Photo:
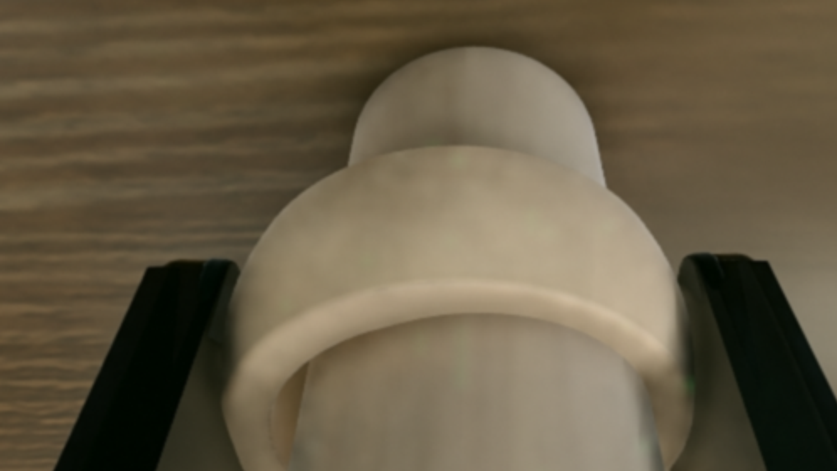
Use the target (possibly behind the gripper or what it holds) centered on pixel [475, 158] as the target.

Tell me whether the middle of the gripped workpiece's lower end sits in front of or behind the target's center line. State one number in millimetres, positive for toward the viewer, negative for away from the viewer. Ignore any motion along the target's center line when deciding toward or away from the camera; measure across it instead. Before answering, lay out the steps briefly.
Leading end at (458, 302), target at (475, 158)
Gap along the axis ≈ 25.4 mm
Pushed straight on, it lands at (460, 160)
Its miss has a component of 2.5 px away from the viewer
Scale that way ≈ 6.95 px/mm
Offset = 2.5 / 6.95 = 0.4 mm
So: -0.4

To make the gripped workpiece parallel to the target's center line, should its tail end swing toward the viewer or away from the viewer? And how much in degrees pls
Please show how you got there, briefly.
If it were straight, the gripped workpiece would be seen about 42° from end-on
It's seen about 49° from end-on
Its tail end leans 49 - 42 = 7° away from the viewer, so its leading end points toward the viewer
So: toward, 7°

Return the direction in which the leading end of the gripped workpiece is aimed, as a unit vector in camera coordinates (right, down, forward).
[-0.02, -0.70, 0.71]
